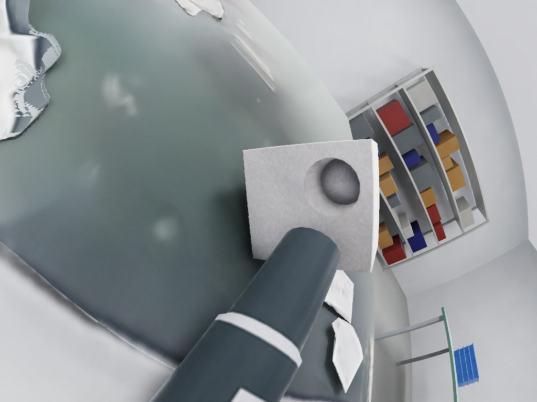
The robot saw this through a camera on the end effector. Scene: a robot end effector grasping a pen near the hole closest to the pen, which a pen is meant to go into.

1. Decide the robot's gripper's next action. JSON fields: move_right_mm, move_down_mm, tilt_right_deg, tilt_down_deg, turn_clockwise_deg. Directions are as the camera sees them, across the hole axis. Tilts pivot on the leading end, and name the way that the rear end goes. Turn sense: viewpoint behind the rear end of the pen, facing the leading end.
{"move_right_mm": -1.6, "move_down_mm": -17.1, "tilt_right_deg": 2, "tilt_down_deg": -23, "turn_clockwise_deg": 0}
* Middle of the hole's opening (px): (330, 187)
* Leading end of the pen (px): (310, 251)
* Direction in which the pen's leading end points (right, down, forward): [0.48, -0.54, 0.69]
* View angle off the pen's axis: 50.6°
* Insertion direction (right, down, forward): [0.49, -0.18, 0.85]
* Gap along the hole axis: 26.5 mm
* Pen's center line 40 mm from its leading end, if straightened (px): (234, 325)
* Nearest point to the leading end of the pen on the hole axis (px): (308, 198)
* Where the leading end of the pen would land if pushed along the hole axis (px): (332, 228)
